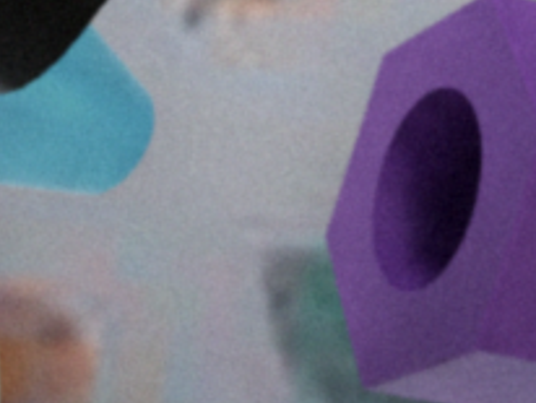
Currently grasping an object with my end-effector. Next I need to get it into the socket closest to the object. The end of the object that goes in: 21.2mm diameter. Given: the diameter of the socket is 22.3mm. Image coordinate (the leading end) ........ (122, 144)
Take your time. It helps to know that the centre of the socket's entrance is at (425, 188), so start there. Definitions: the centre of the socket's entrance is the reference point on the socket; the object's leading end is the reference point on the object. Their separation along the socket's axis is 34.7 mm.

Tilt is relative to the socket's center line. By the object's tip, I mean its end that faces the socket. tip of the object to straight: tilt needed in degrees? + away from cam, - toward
-9°
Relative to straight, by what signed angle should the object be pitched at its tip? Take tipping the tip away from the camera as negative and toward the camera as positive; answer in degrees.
+9°
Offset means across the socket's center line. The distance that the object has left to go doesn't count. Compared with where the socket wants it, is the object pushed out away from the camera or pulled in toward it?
Pulled in
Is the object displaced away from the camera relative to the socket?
No
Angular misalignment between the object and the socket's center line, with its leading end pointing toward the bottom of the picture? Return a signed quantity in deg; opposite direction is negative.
13
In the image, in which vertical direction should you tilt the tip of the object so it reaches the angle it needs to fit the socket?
Up
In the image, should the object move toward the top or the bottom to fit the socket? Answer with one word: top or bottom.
top
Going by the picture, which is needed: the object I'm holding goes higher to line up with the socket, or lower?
higher
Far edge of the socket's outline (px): (378, 178)
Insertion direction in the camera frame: [0.83, 0.26, 0.49]
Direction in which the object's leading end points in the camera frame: [0.67, 0.47, 0.58]
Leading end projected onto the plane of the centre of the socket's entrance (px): (427, 215)
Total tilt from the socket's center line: 16 degrees
